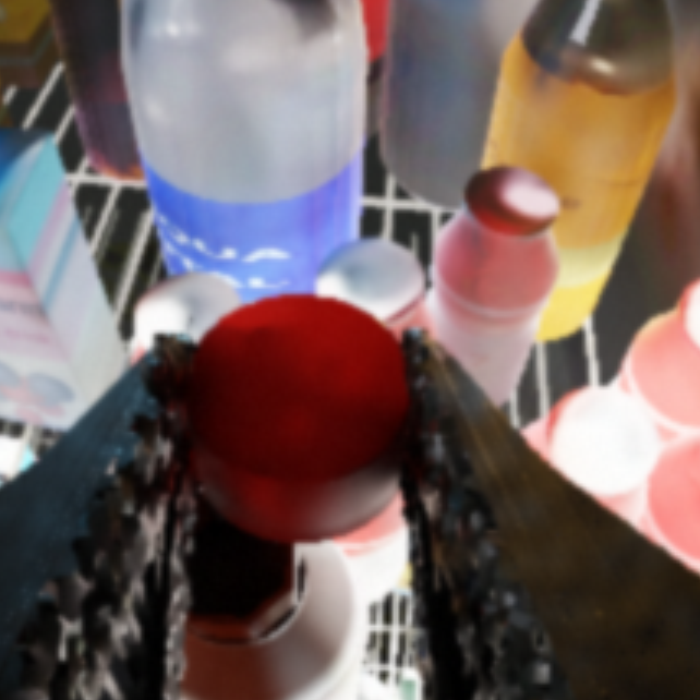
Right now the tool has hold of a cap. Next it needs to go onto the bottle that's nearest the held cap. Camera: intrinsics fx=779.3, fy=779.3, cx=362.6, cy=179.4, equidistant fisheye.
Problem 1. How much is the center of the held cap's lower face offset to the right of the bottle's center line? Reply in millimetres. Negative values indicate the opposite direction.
15

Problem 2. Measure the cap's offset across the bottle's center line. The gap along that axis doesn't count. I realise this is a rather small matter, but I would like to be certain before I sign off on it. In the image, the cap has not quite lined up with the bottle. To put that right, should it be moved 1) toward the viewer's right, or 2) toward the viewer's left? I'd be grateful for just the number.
2

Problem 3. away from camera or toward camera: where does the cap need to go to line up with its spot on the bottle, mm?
toward camera, 6 mm

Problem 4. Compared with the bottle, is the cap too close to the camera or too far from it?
Too far

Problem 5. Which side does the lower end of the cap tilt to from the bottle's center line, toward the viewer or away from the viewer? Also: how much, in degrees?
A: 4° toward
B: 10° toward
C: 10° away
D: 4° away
A

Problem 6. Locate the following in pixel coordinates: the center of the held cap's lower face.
[300, 441]

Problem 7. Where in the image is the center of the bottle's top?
[223, 555]

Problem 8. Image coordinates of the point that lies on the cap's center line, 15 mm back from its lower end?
[298, 382]

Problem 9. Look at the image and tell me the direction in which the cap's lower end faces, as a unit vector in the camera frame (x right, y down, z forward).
[-0.04, 0.75, 0.66]

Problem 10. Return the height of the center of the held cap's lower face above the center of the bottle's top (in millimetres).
26 mm

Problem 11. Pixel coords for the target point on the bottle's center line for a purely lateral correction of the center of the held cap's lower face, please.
[200, 497]

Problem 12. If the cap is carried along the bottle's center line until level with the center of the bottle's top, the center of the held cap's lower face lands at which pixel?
[305, 508]
